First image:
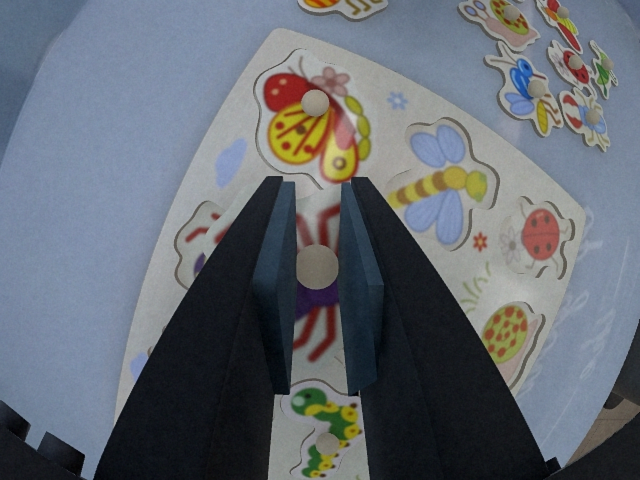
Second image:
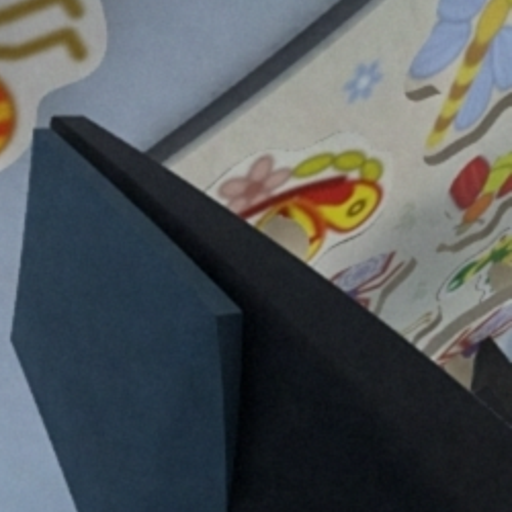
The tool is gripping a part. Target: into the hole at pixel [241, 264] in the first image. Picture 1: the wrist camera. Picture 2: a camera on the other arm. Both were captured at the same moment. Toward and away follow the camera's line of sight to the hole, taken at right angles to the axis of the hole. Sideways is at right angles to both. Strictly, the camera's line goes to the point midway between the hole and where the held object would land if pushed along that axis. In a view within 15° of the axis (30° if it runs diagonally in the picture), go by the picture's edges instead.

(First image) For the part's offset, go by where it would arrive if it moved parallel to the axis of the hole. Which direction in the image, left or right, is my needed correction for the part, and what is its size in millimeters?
Left, 30.1 mm

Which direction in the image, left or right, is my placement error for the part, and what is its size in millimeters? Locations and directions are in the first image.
Right, 30.1 mm
